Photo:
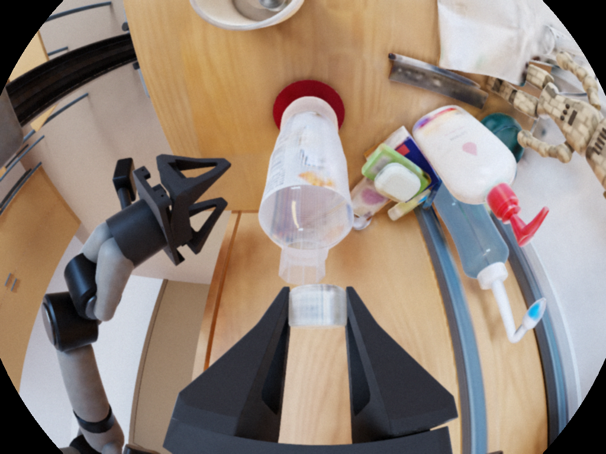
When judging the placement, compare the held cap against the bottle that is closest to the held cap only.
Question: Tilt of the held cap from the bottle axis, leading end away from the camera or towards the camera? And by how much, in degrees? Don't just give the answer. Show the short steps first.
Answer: If it were straight, the held cap would be seen about 65° from end-on
It's seen about 76° from end-on
Its back end leans 76 - 65 = 11° away from the camera, so its leading end points towards the camera
Final answer: towards, 11°

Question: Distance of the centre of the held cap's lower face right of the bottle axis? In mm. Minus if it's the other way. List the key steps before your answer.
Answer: Leading end at (317, 290), bottle at (301, 275)
Gap along the axis ≈ 6.5 mm
Pushed straight on, it lands at (317, 279)
Its miss has a component of 16.1 px right
Scale that way ≈ 1.92 px/mm
Offset = 16.1 / 1.92 = 8.4 mm
Final answer: +8.4

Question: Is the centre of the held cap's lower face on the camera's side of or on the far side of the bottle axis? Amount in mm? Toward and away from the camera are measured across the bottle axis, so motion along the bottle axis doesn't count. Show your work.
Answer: Leading end at (317, 290), bottle at (301, 275)
Gap along the axis ≈ 6.5 mm
Pushed straight on, it lands at (317, 279)
Its miss has a component of 2.9 px away from the camera
Scale that way ≈ 0.89 px/mm
Offset = 2.9 / 0.89 = 3.3 mm
Final answer: far side, 3.3 mm

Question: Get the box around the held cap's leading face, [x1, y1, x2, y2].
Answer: [291, 283, 344, 295]

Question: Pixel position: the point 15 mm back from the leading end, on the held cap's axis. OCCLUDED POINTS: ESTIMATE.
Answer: (317, 319)

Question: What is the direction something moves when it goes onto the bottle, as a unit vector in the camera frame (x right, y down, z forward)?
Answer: [0.04, -0.76, 0.65]

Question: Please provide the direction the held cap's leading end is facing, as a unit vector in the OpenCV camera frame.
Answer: [0.01, -0.87, 0.50]

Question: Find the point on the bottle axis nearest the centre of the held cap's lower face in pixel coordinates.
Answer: (301, 287)
